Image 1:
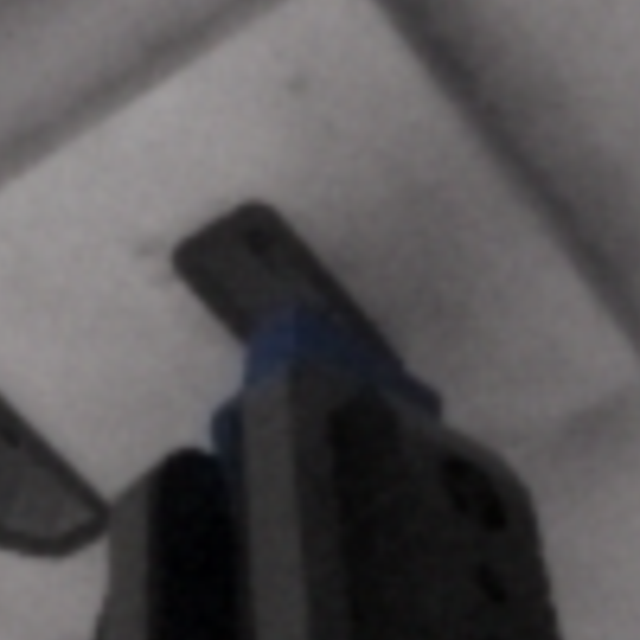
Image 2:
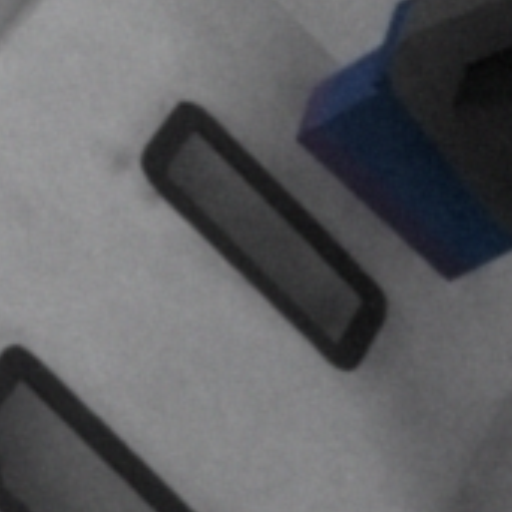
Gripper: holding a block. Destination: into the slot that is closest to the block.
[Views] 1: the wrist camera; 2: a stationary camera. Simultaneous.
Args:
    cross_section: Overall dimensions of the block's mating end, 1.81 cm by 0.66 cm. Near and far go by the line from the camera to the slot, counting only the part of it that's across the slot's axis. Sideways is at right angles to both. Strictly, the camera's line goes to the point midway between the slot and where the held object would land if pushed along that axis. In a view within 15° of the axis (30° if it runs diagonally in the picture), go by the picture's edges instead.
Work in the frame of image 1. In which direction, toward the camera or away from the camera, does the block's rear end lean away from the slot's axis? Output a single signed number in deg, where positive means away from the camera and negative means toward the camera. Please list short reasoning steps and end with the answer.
If it were straight, the block would be seen about 36° from end-on
It's seen about 43° from end-on
Its rear end leans 43 - 36 = 7° away from the camera, so its leading end points toward the camera
=> 7
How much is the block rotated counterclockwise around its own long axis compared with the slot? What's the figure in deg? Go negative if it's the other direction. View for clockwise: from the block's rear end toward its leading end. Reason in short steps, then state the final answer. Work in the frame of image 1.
Across its leading end, its midline runs from (272, 312) to (419, 414)
Matched to the slot, that would run from (287, 302) to (404, 423)
So it's rolled about 12° counterclockwise
=> 12
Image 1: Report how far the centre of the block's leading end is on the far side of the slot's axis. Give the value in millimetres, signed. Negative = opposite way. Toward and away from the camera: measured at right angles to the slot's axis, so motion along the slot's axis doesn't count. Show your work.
Image 1: leading end at (347, 365), slot at (289, 314)
Image 2: leading end at (381, 185), slot at (267, 234)
Let g be the gap along the axis, d the offset away from image 1's camera, and s the offset to the right in image 1
s ≈ 6.0 mm
In image 1 it looks 3.7 mm out along the axis: 0.57 g + 0.82 d - 0.03 s = 3.7
In image 2 it looks 9.5 mm out along the axis: 0.81 g - 0.3 d + 0.51 s = 9.5
Solving: g = 7.7 mm, d = -0.6 mm
=> -0.6
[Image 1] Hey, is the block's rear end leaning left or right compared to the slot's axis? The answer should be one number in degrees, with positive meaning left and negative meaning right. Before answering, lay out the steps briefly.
Leading end at (347, 365)
10 mm back along its center line: (342, 444)
If it were straight, that would be at (340, 433)
The difference has a component of 3.7 px right
At about 11.65 px/mm, that's 3.7 / 11.65 = 0.3 mm
Its rear end leans asin(0.3 / 10) = 2° that way, so its leading end points left
=> -2
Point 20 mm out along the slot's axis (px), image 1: (268, 447)
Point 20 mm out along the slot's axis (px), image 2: (435, 104)
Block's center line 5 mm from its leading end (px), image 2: (426, 160)
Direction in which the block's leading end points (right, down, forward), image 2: [-0.68, 0.40, 0.61]
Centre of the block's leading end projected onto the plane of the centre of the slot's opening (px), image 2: (317, 233)
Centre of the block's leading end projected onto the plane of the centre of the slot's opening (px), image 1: (352, 316)
